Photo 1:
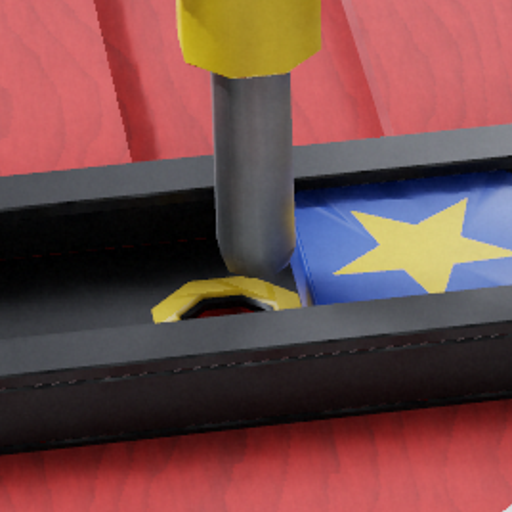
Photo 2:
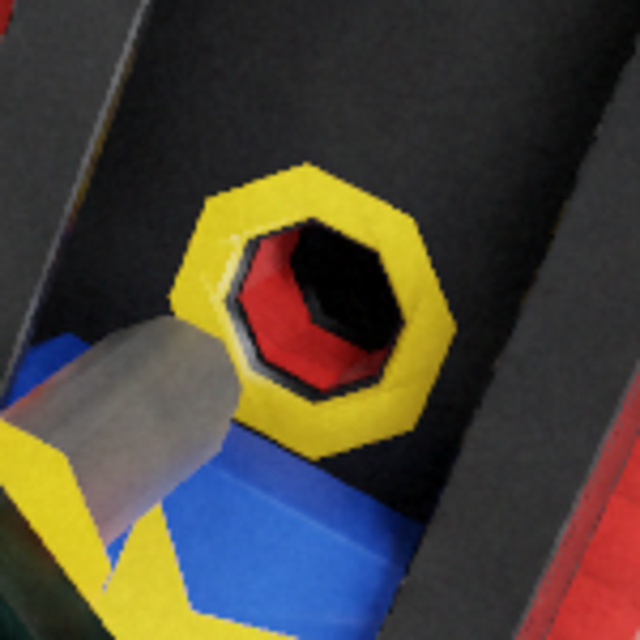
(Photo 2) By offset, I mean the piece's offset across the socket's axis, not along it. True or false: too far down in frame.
True
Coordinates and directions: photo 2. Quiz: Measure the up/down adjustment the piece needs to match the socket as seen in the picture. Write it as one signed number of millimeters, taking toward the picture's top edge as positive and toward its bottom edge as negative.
+2 mm
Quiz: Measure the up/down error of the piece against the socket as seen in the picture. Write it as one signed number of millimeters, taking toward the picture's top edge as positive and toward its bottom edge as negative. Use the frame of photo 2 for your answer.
-2 mm
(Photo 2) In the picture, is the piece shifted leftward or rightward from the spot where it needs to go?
It's shifted leftward.
